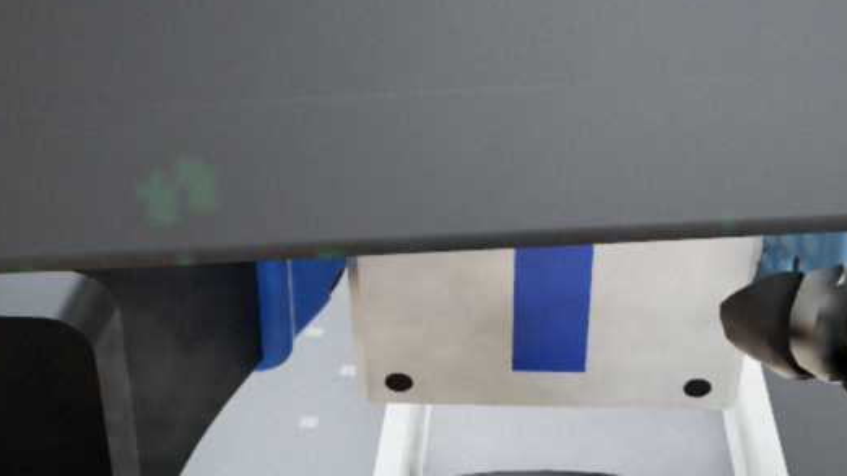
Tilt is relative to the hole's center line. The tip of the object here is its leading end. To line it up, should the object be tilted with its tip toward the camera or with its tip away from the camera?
Tilt it 15° with its tip toward the camera.
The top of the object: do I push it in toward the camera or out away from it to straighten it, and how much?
Out away from the camera, 15 degrees
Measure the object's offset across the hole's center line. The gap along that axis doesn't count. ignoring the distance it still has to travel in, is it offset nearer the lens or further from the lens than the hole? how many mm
nearer the lens, 11.3 mm
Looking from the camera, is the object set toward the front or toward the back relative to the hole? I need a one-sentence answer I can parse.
It is set toward the front.
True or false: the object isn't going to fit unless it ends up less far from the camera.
False
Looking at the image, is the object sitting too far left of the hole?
Yes
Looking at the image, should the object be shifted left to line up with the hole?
No
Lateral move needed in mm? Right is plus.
5.6 mm
